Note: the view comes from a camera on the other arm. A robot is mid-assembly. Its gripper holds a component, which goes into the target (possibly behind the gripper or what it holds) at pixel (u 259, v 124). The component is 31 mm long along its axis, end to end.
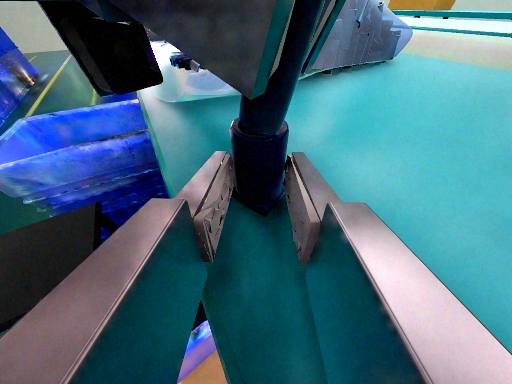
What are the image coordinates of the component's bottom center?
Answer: (260, 120)

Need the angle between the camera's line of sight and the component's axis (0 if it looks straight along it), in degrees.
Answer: 58°

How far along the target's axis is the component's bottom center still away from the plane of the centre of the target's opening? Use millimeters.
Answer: 3.3 mm

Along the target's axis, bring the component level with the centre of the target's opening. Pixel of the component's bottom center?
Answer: (260, 131)

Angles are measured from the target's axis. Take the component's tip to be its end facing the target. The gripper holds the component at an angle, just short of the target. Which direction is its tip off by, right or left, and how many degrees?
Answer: Left, 10 degrees

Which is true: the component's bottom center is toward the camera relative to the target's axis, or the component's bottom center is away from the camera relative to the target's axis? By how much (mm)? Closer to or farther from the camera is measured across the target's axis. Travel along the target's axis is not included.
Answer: Toward, 4.8 mm

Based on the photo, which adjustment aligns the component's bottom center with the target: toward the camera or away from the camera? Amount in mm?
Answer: Away, 4.8 mm

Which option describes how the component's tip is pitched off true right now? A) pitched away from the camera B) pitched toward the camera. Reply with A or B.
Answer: A

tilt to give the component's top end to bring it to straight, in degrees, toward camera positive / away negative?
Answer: -7°
